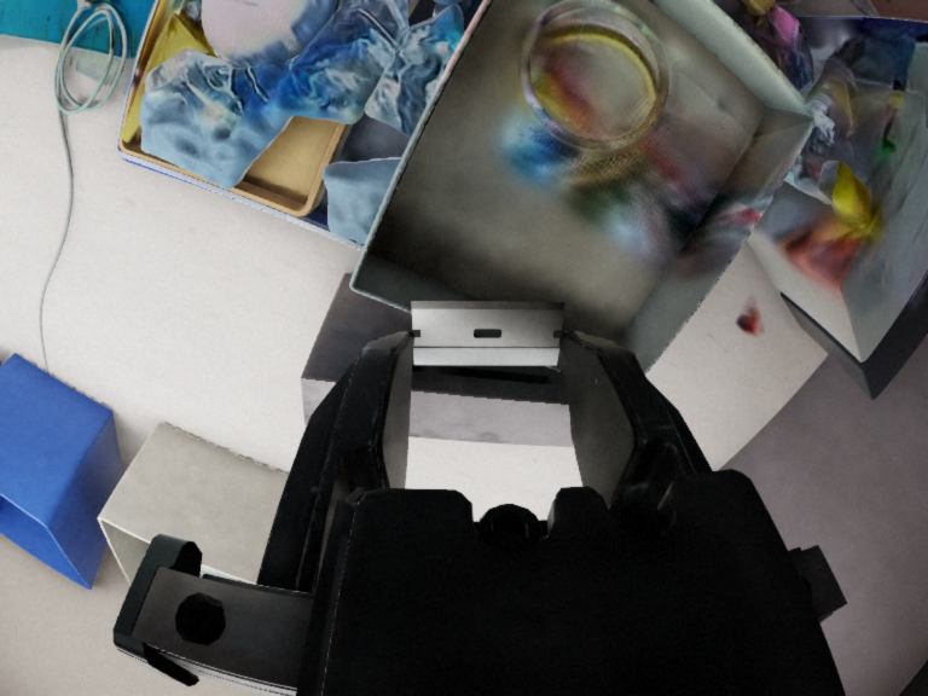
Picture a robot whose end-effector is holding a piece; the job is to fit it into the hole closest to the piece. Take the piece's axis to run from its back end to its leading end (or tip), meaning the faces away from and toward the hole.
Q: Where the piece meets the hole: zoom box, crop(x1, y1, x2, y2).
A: crop(340, 180, 640, 480)
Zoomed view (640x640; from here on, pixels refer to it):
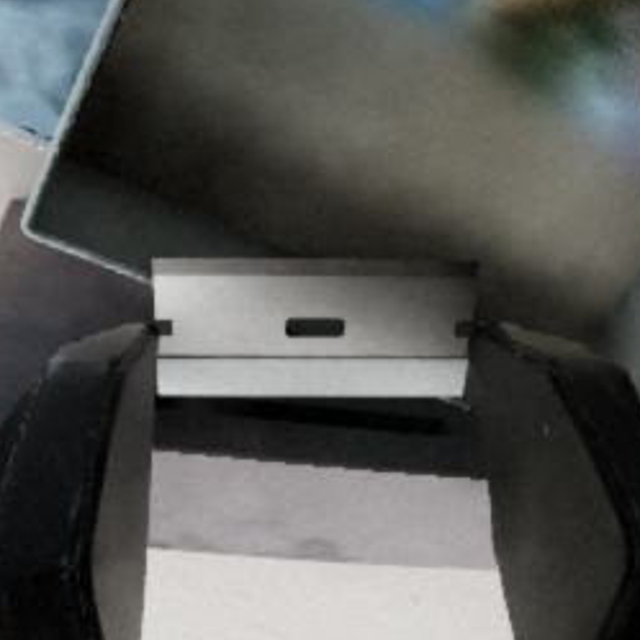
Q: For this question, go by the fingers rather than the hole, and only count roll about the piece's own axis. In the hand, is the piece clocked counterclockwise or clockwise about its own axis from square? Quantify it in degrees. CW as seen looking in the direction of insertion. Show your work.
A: Across its leading end, its midline runs from [159, 395] to [461, 395]
Square in the fingers, that would run from [159, 394] to [461, 396]
So it's rolled about 0°
Answer: 0°
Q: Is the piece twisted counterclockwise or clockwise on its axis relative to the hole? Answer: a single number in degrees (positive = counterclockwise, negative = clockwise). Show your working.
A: Across its leading end, its midline runs from [159, 395] to [461, 395]
Matched to the hole, that would run from [158, 400] to [459, 390]
So it's rolled about 3° clockwise
Answer: -3
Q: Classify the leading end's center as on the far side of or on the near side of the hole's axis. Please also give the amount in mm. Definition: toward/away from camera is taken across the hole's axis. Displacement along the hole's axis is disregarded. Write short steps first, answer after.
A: Leading end at [311, 395], hole at [304, 414]
Gap along the axis ≈ 7.1 mm
Pushed straight in, it lands at [300, 438]
Its miss has a component of 24.3 px to the near side
Scale that way ≈ 4.5 px/mm
Offset = 24.3 / 4.5 = 5.4 mm
Answer: Near side, 5.4 mm
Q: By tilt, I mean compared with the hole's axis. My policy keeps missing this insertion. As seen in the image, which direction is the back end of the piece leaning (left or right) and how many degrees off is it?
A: Left, 10 degrees
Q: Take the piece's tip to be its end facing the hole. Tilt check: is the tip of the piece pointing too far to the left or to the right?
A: right
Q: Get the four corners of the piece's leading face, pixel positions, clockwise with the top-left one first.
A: [159, 392], [460, 393], [461, 398], [158, 397]
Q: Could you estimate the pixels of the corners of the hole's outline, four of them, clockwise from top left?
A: [152, 388], [444, 419], [451, 437], [151, 407]
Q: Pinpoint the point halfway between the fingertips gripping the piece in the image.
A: [314, 334]
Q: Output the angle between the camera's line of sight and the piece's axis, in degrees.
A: 55°
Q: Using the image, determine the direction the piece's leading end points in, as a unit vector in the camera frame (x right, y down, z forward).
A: [-0.01, 0.84, 0.55]
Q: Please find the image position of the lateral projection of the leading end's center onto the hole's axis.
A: [315, 372]
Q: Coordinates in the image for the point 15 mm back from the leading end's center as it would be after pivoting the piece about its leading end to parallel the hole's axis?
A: [337, 295]
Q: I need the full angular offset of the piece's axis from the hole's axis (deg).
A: 10°
